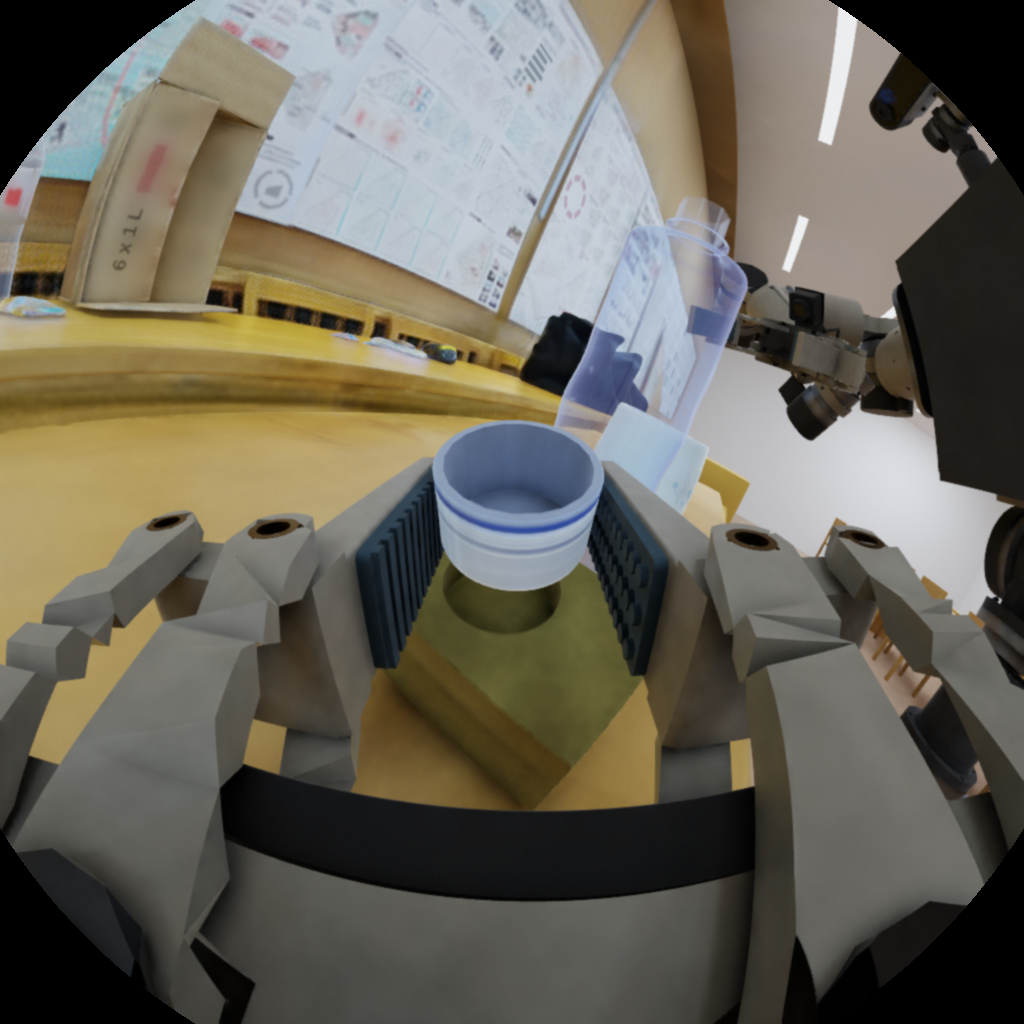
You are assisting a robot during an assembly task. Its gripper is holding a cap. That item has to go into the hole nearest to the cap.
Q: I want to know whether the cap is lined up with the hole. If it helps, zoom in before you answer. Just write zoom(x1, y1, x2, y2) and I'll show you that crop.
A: zoom(240, 380, 690, 830)
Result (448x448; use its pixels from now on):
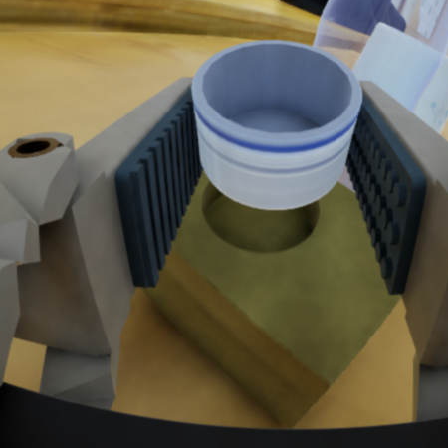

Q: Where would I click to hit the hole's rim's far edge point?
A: (267, 163)

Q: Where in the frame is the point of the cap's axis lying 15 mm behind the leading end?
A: (276, 104)

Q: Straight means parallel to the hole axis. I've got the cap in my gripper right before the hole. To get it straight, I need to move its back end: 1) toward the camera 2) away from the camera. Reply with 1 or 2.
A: 2

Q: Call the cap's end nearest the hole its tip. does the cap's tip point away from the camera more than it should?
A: yes

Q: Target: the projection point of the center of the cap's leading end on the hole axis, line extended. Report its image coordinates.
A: (273, 116)

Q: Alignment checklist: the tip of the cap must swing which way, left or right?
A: left

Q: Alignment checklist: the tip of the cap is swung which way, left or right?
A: right

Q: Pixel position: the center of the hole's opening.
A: (261, 203)

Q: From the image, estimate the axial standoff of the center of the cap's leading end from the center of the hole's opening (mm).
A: 34

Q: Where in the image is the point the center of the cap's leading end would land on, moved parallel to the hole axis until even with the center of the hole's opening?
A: (259, 242)

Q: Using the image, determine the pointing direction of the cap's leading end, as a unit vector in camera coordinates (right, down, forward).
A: [-0.04, 0.74, 0.68]

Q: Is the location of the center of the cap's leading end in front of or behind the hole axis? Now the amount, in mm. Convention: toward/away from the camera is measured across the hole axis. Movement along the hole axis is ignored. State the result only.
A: 15 mm in front

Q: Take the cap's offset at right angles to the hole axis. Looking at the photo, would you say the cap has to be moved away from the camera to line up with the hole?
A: Yes

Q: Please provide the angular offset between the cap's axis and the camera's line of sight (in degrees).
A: 44

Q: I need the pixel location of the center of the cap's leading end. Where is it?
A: (272, 155)
